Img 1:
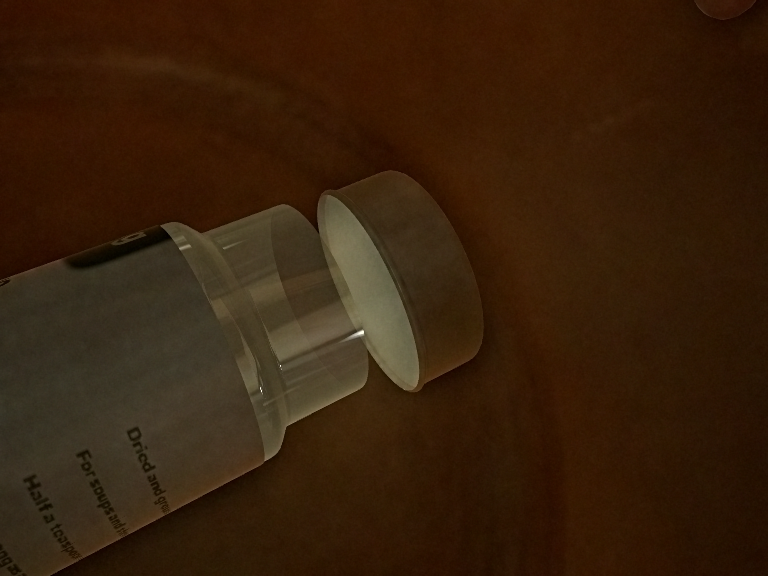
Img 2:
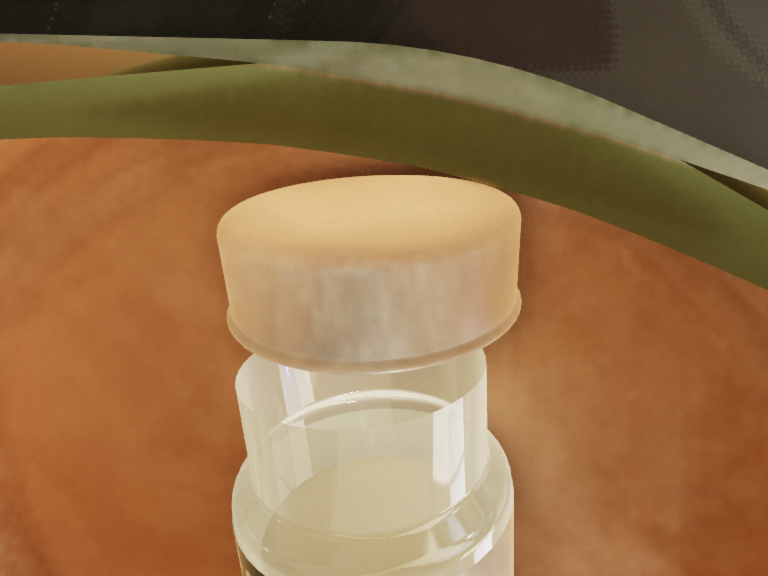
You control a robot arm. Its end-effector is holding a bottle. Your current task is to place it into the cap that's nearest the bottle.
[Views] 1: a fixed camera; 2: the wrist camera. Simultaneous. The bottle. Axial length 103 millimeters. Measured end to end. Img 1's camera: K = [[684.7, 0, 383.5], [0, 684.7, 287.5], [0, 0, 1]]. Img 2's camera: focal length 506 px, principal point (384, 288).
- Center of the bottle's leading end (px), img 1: (316, 298)
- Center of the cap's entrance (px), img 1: (366, 293)
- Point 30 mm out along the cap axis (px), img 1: (213, 363)
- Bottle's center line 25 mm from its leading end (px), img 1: (183, 356)
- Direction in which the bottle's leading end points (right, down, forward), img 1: [0.84, -0.38, 0.39]
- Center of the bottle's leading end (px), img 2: (361, 360)
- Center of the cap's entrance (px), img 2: (374, 296)
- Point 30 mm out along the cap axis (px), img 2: (384, 460)
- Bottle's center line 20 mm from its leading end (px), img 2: (372, 475)
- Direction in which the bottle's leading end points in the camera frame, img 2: [-0.07, -0.95, -0.30]
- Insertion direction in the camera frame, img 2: [-0.05, -0.92, -0.40]
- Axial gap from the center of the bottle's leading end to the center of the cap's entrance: 9 mm
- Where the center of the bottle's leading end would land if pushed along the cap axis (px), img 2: (356, 303)
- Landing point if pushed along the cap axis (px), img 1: (361, 278)
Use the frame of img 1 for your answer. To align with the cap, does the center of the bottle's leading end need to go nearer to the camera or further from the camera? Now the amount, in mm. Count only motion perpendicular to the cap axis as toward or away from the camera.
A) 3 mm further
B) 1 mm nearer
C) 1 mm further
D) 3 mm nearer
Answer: C
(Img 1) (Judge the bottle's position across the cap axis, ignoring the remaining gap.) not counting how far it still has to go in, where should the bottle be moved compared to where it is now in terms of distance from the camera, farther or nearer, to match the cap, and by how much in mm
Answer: farther, 1 mm
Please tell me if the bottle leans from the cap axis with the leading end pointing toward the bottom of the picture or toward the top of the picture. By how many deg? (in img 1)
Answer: 1° down
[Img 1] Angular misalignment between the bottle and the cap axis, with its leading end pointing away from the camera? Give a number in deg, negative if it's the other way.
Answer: +6
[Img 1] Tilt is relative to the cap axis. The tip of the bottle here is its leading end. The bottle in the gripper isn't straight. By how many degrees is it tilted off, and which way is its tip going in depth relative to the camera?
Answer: 6°, tip away from the camera
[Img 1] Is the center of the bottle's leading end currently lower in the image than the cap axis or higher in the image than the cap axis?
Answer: Higher
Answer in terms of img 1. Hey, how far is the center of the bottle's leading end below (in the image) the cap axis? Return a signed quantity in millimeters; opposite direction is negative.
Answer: -3
